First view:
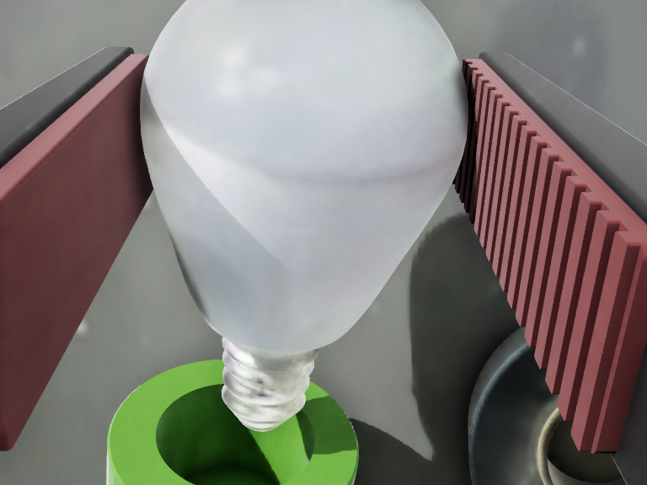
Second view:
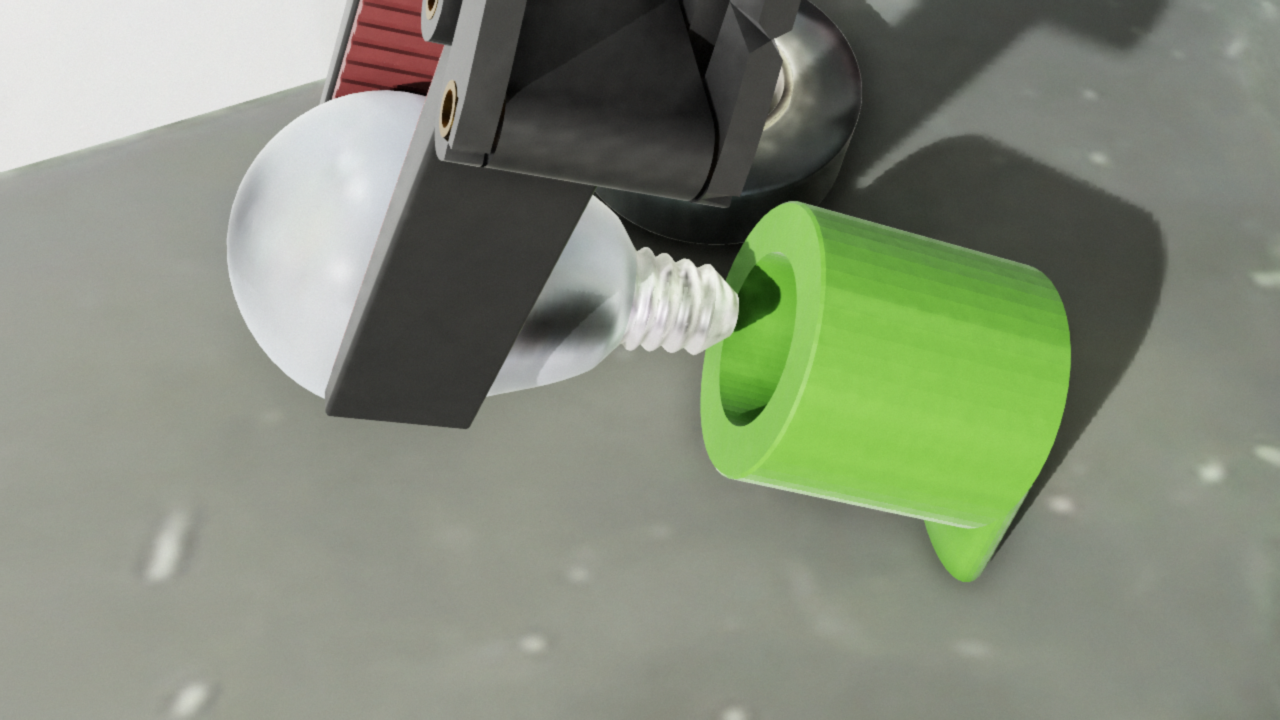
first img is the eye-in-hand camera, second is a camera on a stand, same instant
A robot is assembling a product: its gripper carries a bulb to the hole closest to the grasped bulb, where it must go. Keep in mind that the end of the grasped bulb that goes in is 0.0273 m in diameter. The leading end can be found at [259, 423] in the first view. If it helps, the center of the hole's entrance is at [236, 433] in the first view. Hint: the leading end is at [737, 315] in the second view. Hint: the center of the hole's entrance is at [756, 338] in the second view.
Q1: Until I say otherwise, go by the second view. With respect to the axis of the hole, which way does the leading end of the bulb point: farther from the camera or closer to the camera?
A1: Closer
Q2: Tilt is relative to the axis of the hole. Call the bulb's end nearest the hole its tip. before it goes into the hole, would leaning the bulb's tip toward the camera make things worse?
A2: yes
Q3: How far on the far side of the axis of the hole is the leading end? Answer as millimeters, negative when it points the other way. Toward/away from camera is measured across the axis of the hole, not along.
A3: 2.9
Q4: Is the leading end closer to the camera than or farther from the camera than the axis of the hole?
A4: Farther
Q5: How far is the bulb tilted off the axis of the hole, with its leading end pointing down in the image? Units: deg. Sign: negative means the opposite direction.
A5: -4
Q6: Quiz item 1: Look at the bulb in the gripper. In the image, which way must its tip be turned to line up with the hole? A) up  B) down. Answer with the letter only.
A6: B
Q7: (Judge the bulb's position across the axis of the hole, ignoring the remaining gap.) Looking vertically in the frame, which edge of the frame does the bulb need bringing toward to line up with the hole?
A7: The bottom edge
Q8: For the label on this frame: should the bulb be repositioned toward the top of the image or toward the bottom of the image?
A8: Bottom
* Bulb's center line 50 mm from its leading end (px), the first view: [292, 185]
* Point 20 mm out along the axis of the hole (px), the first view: [247, 352]
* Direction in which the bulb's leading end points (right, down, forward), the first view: [-0.15, 0.92, 0.37]
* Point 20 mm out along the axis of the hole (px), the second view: [650, 312]
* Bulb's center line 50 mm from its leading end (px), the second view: [458, 265]
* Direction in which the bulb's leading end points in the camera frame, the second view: [0.96, 0.16, 0.24]
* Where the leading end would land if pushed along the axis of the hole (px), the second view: [754, 320]
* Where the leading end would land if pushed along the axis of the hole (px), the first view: [258, 436]
